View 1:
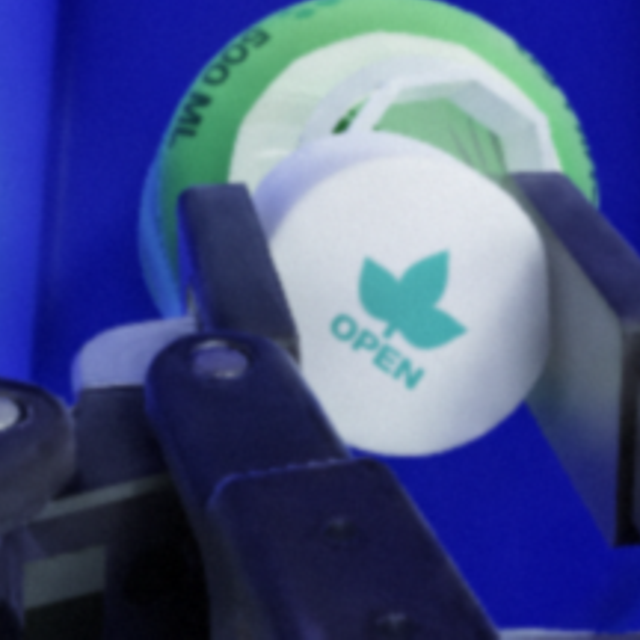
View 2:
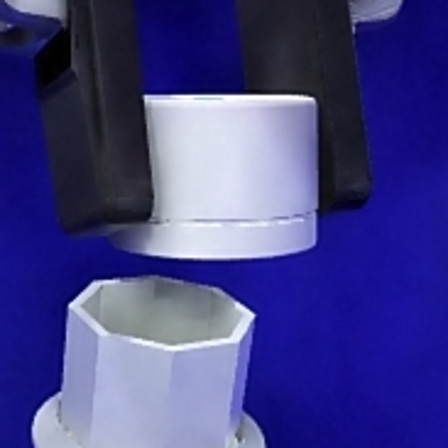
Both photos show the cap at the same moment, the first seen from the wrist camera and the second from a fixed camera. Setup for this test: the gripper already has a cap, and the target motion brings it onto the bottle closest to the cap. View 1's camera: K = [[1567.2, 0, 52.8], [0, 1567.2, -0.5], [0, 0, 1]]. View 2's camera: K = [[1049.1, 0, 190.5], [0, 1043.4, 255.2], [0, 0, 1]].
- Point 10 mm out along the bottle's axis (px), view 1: [473, 162]
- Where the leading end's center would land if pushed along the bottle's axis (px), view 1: [358, 267]

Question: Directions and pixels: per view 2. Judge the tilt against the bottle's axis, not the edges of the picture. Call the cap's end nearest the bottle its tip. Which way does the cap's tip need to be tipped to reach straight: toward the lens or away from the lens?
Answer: Away from the lens, by 10°.

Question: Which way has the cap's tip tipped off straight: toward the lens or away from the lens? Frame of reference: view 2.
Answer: Toward the lens, by 10°.

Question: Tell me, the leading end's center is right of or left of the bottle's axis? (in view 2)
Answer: Right

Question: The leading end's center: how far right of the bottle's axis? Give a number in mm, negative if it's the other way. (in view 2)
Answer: 6
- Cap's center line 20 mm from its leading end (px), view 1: [404, 304]
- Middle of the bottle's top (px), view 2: [163, 310]
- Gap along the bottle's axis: 5 mm
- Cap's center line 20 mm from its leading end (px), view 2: [212, 102]
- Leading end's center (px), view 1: [365, 266]
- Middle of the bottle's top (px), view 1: [453, 170]
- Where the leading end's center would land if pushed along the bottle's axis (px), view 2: [208, 275]
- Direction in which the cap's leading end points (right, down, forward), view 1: [0.01, -0.02, 1.00]

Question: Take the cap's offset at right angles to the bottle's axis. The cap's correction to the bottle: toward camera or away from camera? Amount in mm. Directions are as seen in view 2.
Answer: Toward camera, 15 mm.
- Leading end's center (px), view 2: [212, 242]
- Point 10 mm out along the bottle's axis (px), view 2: [171, 240]
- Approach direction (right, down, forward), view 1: [0.04, 0.19, 0.98]

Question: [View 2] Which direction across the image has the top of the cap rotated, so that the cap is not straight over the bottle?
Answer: Left

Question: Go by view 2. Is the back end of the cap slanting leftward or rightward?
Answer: It slants leftward.
